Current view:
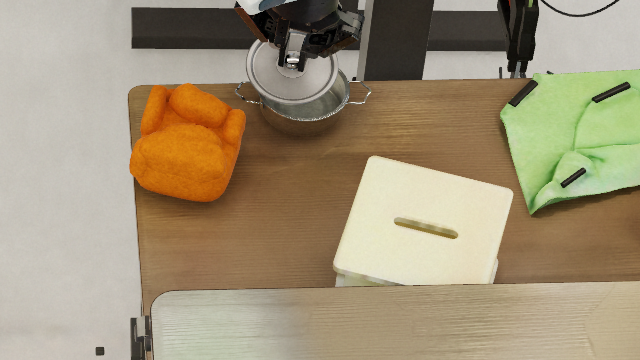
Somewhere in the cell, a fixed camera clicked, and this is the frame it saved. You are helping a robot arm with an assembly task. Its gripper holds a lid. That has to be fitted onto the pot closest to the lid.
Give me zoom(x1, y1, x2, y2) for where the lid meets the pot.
zoom(180, 0, 410, 230)
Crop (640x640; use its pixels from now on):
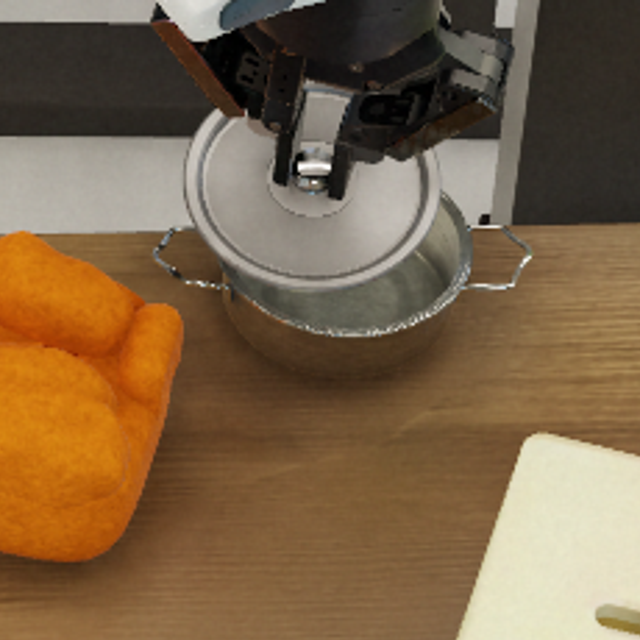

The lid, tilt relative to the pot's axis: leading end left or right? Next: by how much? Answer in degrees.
Right, 1°

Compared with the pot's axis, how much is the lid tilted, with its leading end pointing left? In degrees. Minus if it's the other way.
-1

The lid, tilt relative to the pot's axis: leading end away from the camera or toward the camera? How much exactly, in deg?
Away, 13°

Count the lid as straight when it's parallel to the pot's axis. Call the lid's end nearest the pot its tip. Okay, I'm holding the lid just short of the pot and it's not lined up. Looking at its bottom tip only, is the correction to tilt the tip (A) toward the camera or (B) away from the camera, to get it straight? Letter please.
A

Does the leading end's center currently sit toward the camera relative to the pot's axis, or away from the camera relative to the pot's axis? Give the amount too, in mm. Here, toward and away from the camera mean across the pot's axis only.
Away, 9 mm
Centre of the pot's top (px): (344, 241)
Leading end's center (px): (308, 190)
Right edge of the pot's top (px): (473, 255)
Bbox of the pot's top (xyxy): [214, 151, 473, 336]
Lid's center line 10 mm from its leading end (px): (309, 176)
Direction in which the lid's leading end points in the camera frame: [-0.05, 0.50, 0.87]
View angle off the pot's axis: 45°
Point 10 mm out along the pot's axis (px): (346, 223)
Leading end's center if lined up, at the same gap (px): (347, 211)
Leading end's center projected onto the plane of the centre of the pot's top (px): (305, 220)
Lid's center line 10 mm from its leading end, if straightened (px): (310, 171)
